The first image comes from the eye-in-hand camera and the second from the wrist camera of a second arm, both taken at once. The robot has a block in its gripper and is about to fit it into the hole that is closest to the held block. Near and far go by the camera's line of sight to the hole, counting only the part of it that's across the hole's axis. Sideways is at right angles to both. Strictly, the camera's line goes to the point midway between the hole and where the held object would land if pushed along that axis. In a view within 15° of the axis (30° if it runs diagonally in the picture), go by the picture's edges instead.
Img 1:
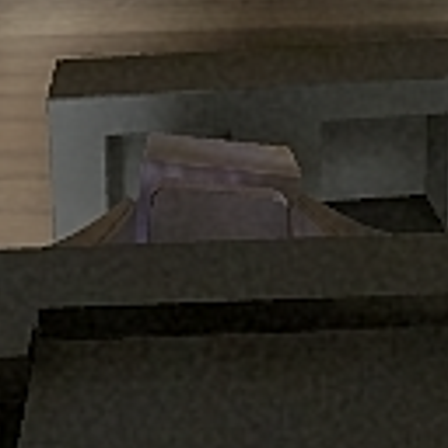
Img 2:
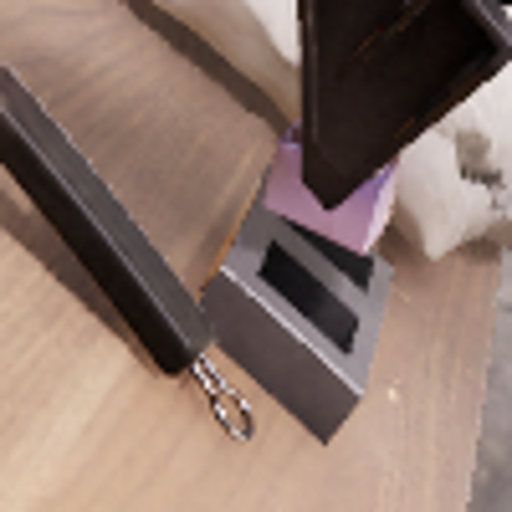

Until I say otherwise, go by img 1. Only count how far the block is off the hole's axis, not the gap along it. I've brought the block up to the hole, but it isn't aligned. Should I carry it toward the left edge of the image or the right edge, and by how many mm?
The left edge, 8.5 mm
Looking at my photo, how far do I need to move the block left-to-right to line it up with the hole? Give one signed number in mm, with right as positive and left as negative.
-8.5 mm
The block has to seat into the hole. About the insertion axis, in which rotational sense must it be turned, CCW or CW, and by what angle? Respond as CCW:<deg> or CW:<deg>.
CCW:7
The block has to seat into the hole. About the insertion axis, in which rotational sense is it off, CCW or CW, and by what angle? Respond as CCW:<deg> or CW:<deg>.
CW:7
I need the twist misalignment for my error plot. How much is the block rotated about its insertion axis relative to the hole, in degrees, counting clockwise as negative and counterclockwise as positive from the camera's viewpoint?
-7°
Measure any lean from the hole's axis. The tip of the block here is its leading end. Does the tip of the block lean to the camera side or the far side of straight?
It leans to the far side, by 19°.
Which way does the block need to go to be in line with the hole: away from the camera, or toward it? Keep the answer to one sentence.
It needs to go away from the camera.
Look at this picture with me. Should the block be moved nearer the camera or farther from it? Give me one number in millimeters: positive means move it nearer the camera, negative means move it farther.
-8.2 mm
